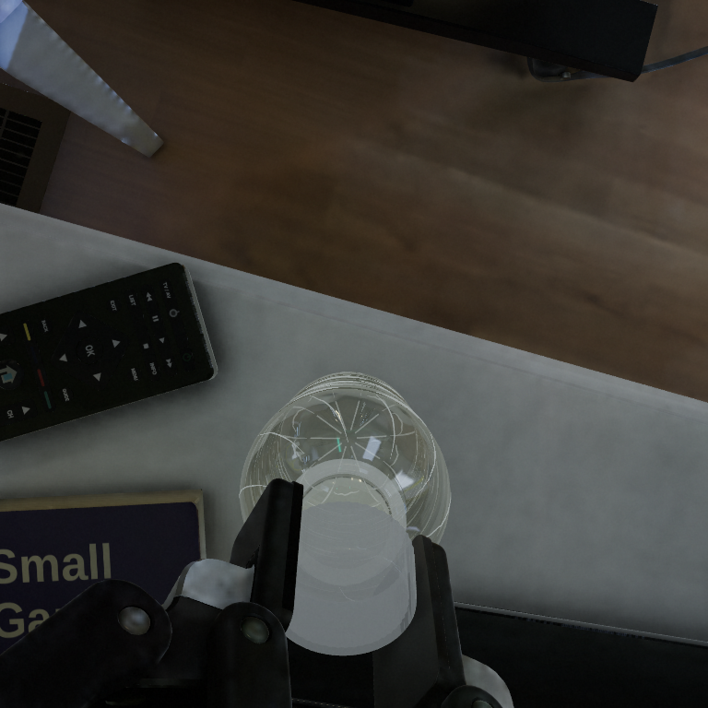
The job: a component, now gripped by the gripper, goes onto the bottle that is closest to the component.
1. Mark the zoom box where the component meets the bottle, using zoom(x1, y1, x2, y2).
zoom(190, 410, 480, 700)
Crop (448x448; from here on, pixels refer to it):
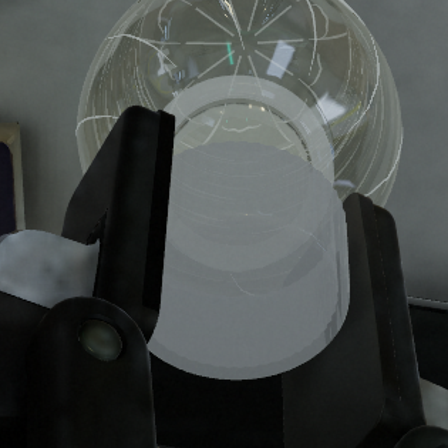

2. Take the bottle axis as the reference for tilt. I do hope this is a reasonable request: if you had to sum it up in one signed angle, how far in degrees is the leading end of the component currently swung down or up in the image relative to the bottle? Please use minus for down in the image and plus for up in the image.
+28°

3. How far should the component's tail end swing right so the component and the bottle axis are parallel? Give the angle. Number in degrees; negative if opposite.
0

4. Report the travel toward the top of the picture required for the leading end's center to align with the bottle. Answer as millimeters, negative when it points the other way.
-2.0
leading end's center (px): (236, 226)
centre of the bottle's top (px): (235, 194)
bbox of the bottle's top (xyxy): [157, 116, 313, 272]
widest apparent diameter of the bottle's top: 157 px
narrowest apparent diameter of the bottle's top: 154 px
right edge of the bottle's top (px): (314, 194)
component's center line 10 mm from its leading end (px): (234, 282)
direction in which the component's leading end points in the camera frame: [0.01, -0.48, 0.88]
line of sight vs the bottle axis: 14°
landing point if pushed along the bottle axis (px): (238, 181)
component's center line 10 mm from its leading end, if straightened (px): (235, 248)
